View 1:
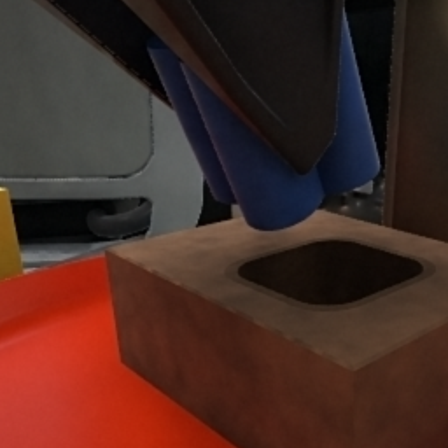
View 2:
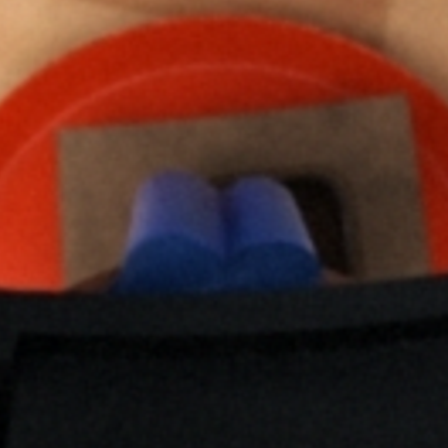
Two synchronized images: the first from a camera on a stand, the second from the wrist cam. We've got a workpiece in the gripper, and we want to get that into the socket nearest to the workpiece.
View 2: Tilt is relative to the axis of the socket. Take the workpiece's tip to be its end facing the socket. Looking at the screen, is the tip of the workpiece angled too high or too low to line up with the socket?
Too high
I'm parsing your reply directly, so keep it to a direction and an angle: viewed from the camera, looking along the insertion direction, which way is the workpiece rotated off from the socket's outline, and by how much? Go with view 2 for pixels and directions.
clockwise 11°
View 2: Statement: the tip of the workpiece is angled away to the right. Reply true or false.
false
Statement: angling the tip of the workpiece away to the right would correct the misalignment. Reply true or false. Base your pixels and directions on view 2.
true
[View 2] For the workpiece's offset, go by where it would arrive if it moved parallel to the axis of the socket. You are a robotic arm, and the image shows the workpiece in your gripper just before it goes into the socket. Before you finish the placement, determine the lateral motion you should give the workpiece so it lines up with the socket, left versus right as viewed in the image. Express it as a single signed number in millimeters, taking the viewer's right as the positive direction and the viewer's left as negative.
+15 mm
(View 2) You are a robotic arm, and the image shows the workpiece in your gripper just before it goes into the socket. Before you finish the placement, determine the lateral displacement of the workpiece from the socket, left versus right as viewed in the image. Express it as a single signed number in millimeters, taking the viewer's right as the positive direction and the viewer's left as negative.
-15 mm
